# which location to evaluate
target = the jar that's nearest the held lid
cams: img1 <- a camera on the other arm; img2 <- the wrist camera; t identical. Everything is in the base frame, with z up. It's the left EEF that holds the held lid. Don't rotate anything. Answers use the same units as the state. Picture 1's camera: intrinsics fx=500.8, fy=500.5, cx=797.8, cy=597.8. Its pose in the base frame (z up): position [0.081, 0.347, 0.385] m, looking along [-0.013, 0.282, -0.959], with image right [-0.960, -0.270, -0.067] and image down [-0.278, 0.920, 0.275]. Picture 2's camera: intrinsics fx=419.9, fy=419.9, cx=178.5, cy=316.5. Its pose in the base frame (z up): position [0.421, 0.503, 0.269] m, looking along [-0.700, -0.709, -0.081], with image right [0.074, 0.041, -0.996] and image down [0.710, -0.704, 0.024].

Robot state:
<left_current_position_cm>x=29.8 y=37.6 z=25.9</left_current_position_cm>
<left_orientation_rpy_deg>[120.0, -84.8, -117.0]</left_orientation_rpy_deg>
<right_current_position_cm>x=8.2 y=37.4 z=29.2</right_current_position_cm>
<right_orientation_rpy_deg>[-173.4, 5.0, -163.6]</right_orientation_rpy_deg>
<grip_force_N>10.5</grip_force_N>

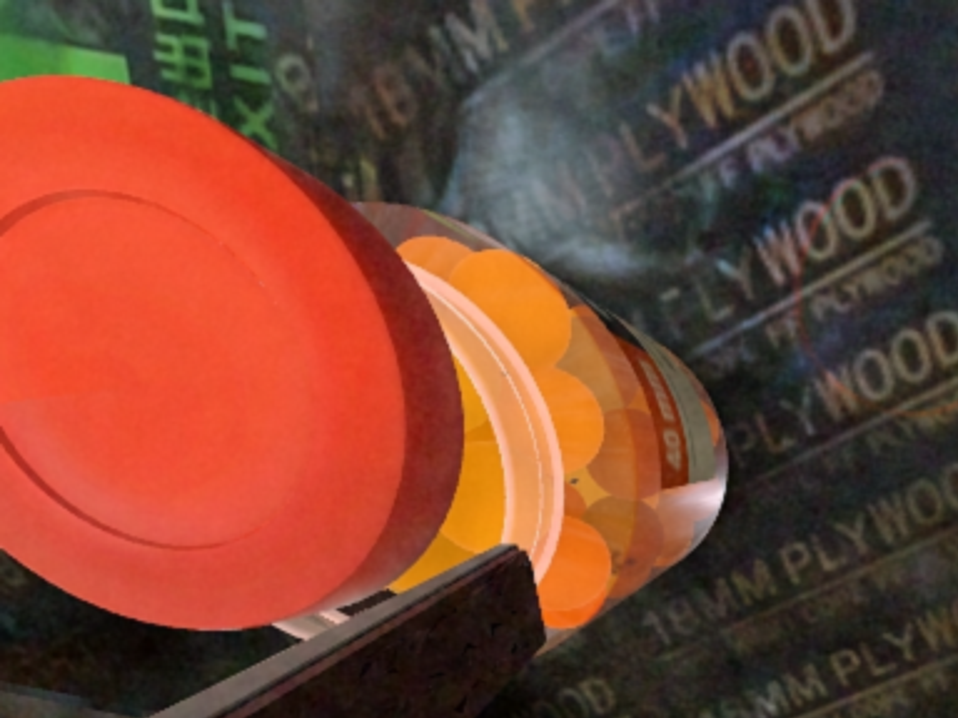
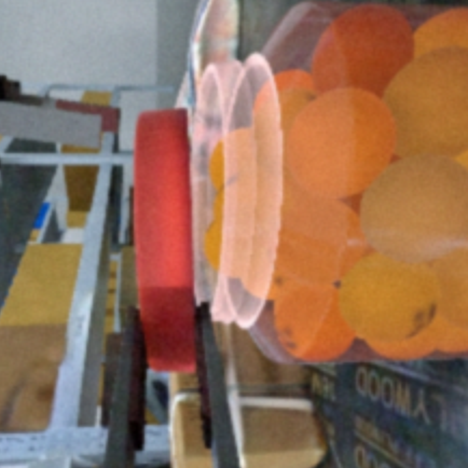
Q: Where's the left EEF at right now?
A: x=29.8 y=37.6 z=25.9
